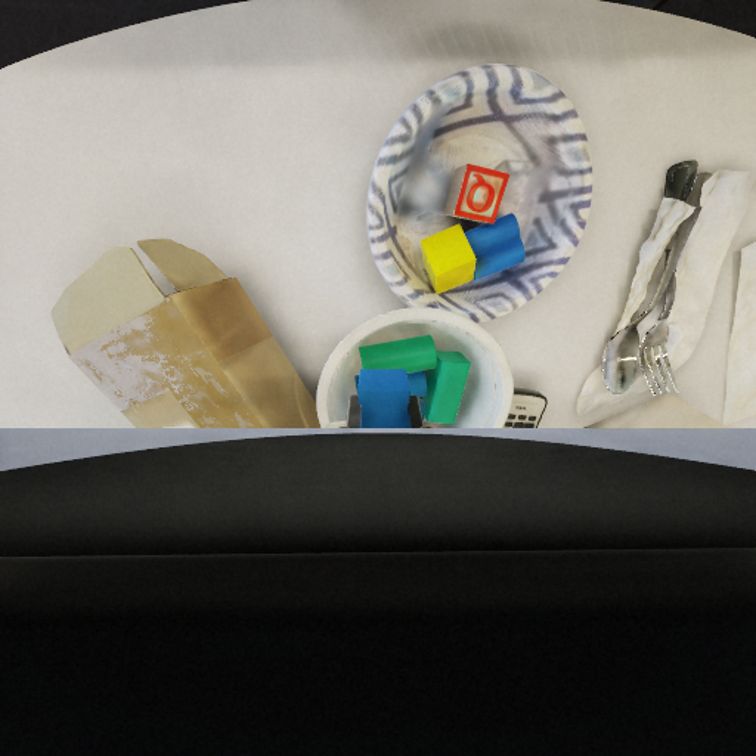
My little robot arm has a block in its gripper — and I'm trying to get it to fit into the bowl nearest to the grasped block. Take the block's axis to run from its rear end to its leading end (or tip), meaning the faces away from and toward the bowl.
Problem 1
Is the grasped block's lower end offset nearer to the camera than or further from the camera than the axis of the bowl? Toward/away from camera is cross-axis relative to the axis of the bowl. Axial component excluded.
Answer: Nearer
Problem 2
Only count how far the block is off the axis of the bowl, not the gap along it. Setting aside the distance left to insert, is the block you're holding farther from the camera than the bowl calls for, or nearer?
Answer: Nearer
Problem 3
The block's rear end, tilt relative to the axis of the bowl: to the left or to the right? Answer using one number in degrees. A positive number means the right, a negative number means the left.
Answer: -1
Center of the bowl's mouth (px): (414, 405)
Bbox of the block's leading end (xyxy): [359, 368, 405, 442]
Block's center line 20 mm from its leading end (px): (383, 424)
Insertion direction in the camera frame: [-0.04, -0.45, 0.89]
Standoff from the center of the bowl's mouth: 26 mm
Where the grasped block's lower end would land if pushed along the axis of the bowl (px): (380, 389)
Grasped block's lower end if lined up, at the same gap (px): (419, 424)
